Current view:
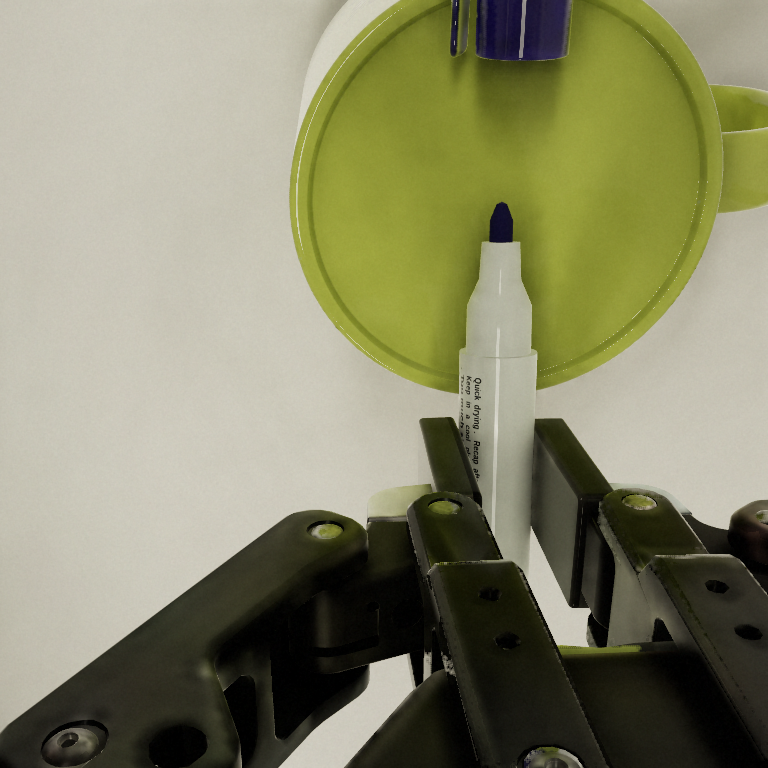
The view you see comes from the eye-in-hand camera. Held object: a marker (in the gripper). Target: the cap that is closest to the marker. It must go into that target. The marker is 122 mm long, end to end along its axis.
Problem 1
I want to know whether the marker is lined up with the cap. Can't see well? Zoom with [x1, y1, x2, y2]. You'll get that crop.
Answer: [300, 0, 660, 360]
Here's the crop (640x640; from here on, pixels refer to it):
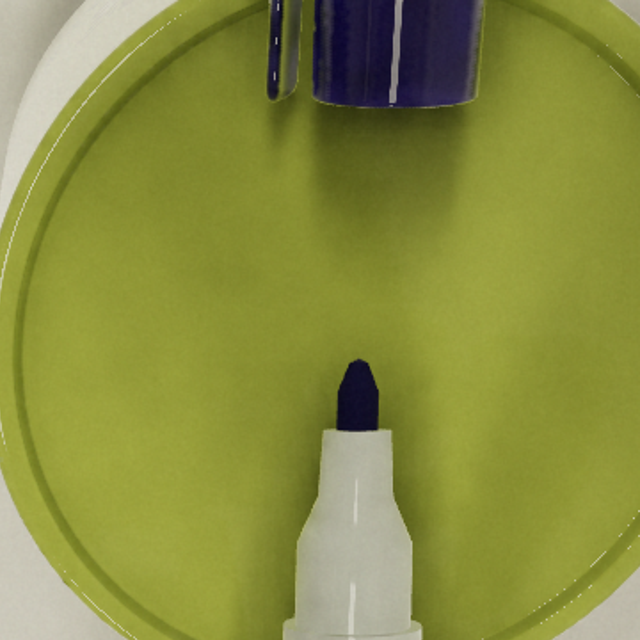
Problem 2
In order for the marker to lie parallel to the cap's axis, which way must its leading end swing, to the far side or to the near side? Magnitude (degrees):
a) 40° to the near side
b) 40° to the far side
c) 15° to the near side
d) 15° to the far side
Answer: c
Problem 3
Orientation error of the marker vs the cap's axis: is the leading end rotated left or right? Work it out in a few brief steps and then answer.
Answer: Leading end at (358, 358)
20 mm back along its center line: (354, 547)
If it were straight, that would be at (349, 534)
The difference has a component of 5.2 px right
At about 9.17 px/mm, that's 5.2 / 9.17 = 0.6 mm
Its tail end leans asin(0.6 / 20) = 2° that way, so its leading end points left
=> Left
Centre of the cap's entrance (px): (393, 98)
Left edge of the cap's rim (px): (323, 98)
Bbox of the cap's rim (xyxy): [323, 90, 464, 107]
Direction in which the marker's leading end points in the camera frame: [-0.01, -0.98, -0.22]
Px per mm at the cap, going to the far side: 1.3
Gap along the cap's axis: 26.1 mm
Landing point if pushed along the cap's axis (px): (372, 93)
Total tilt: 15°
